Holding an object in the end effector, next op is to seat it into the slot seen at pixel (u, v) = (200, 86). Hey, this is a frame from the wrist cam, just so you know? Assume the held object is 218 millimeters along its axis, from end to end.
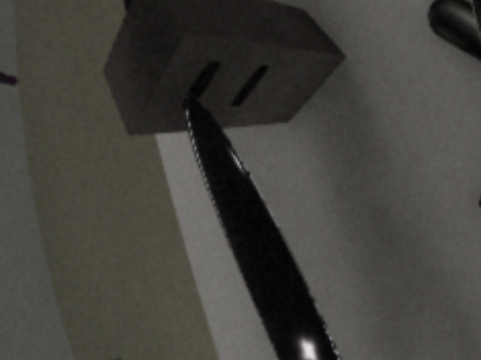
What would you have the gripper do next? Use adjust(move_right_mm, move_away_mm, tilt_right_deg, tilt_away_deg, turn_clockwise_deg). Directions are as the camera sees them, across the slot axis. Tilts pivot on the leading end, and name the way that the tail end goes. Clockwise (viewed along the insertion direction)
adjust(4.9, 6.9, 3, 4, 0)
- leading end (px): x=186, y=95
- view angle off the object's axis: 53.2 degrees
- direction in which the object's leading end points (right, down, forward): [-0.35, -0.74, 0.57]
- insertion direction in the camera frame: [-0.41, -0.75, 0.52]
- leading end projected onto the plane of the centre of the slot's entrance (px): x=179, y=82
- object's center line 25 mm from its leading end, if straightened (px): x=225, y=166
